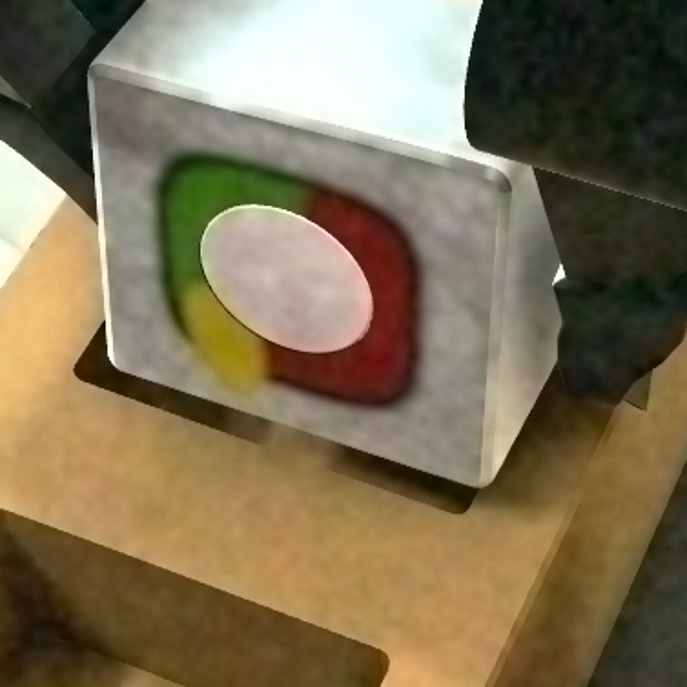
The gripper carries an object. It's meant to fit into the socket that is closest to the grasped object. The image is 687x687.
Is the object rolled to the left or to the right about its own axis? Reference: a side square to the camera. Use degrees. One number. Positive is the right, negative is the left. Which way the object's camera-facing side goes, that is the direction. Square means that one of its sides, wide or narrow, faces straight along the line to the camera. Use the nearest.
-24
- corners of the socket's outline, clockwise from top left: [185, 195], [564, 317], [464, 518], [66, 377]
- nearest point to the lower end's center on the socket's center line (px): [315, 329]
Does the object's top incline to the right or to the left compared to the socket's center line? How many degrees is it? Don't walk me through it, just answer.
right, 4 degrees
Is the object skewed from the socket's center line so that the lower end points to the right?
no
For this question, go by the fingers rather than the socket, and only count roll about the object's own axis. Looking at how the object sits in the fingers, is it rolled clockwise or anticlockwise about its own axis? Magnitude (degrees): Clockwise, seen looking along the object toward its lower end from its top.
anticlockwise, 4 degrees
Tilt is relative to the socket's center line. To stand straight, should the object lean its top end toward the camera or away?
toward
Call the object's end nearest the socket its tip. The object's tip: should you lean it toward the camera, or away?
away
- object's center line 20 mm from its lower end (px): [341, 191]
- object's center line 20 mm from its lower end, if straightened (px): [327, 216]
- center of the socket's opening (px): [316, 347]
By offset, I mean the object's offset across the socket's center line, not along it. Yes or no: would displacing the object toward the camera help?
No
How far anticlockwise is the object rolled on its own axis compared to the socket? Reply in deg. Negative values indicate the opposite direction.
1
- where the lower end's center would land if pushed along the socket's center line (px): [342, 375]
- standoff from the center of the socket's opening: 3 mm
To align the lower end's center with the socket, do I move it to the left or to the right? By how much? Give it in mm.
left, 2 mm
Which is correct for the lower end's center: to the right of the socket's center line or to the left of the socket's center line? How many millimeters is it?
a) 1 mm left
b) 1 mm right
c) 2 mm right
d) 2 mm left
c
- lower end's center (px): [340, 357]
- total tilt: 9 degrees
